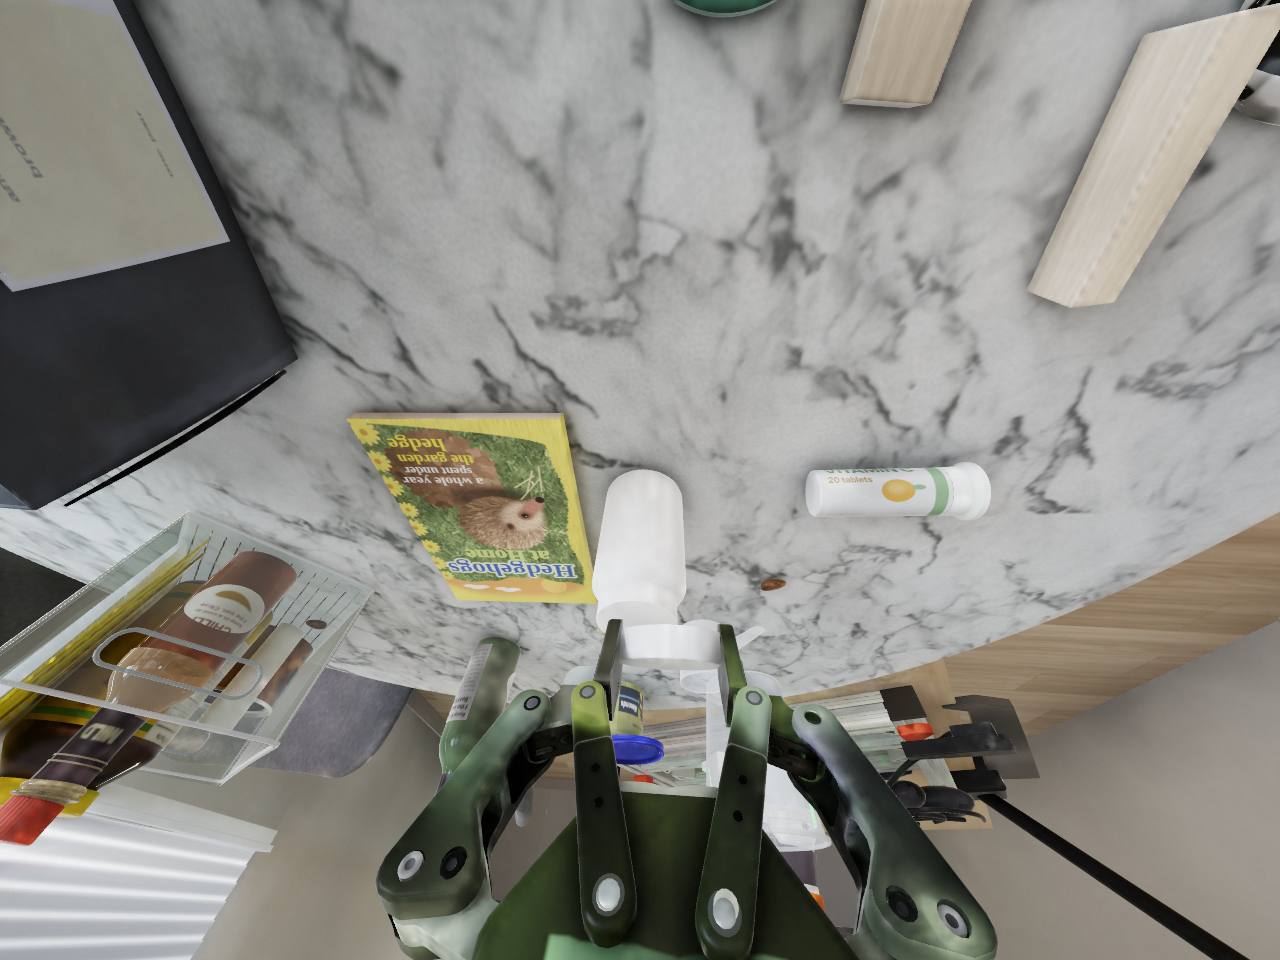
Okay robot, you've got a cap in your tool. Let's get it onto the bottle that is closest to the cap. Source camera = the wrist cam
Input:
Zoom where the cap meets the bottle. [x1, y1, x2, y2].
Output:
[530, 500, 770, 740]
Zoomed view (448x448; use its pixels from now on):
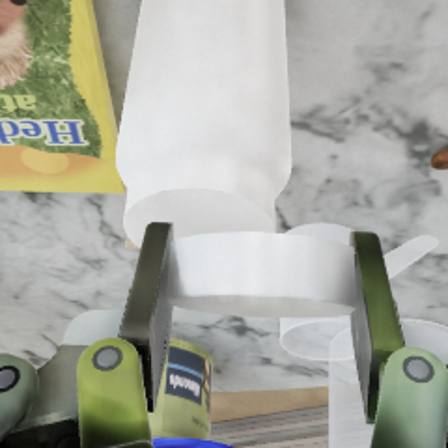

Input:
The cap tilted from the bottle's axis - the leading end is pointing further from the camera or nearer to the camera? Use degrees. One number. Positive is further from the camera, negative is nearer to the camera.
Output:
-18.0

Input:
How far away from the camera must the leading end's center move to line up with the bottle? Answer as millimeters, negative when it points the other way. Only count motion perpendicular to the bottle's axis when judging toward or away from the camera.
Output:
8.6

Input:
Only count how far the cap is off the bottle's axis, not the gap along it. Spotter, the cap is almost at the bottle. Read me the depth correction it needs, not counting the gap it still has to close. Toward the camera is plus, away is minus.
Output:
-8.6 mm
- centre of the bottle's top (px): (199, 230)
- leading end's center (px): (262, 250)
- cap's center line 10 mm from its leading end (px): (262, 294)
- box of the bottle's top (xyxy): [123, 188, 275, 266]
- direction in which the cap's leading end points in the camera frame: [0.05, -0.85, 0.52]
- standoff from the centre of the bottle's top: 9.5 mm
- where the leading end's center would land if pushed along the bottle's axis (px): (262, 215)
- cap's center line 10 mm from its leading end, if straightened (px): (263, 290)
